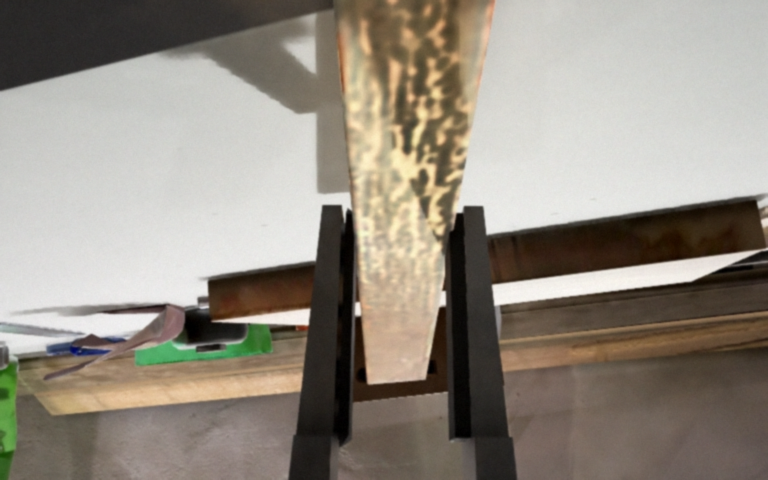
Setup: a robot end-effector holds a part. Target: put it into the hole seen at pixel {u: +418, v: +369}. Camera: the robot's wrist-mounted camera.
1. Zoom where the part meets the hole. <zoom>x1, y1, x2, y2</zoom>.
<zoom>280, 230, 510, 460</zoom>
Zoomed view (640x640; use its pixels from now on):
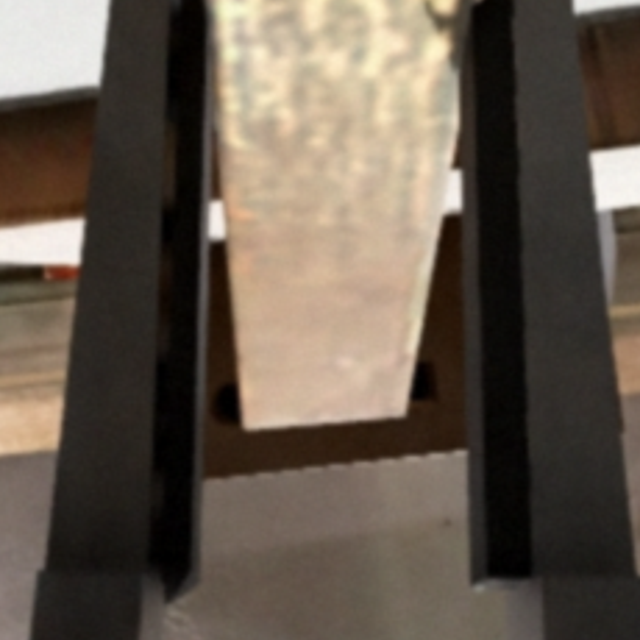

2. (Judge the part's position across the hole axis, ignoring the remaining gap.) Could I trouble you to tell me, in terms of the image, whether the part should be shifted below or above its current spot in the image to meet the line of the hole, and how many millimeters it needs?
Below, 4.0 mm

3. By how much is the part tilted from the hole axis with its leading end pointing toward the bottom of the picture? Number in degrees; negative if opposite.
19

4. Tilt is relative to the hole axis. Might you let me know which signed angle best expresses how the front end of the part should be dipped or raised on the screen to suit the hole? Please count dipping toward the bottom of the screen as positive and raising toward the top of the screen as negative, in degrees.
-19°

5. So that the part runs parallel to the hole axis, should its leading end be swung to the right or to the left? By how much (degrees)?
1° right

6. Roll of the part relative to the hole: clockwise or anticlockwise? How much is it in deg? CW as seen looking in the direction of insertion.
1° clockwise
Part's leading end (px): (322, 402)
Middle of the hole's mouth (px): (385, 388)
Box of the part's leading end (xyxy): [239, 374, 406, 431]
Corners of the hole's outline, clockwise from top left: (332, 372), (433, 360), (439, 403), (337, 415)
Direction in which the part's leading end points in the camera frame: [0.00, 0.48, 0.88]
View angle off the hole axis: 3°
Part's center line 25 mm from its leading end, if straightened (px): (323, 410)
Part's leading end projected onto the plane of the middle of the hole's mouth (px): (316, 371)
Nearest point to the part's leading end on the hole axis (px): (459, 435)
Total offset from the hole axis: 17.5 mm
